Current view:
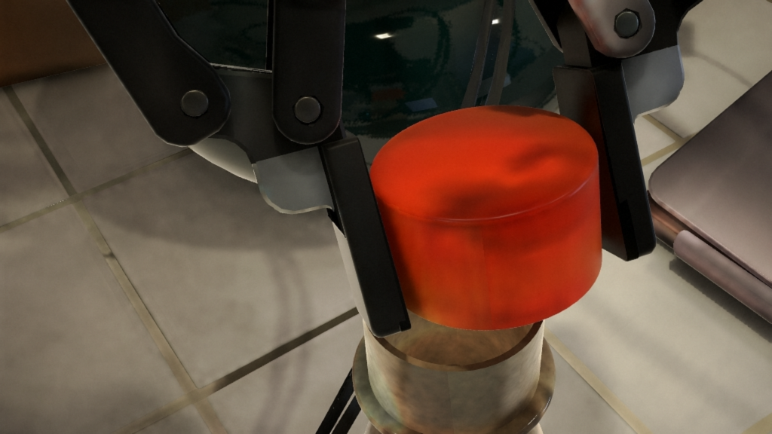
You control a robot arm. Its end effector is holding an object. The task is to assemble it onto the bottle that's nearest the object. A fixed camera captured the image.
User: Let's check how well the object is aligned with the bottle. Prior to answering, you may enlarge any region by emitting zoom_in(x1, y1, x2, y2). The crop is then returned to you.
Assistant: zoom_in(250, 24, 660, 434)
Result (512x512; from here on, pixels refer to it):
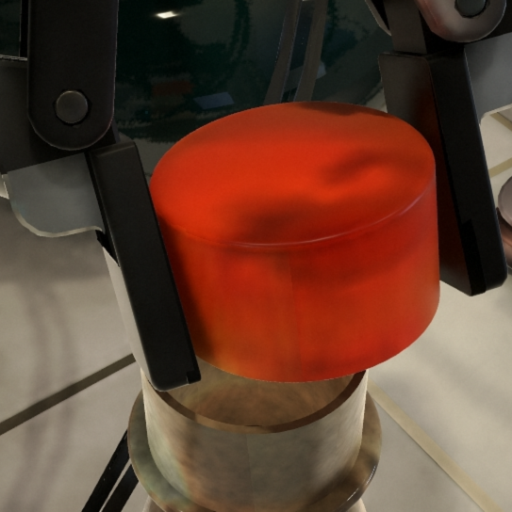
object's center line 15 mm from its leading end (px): (294, 219)
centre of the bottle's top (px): (253, 340)
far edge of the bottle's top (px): (256, 258)
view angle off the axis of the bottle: 41°

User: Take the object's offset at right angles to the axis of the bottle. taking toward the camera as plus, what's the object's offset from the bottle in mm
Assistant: -3.0 mm

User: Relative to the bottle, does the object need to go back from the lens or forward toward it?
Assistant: Forward toward the lens, 3.0 mm.
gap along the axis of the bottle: 7.5 mm
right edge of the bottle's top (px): (371, 343)
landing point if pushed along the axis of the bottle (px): (302, 328)
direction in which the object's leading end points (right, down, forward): [0.15, 0.83, 0.54]
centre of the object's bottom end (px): (303, 297)

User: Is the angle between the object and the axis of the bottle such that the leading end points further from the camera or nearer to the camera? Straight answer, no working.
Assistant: nearer
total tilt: 13°
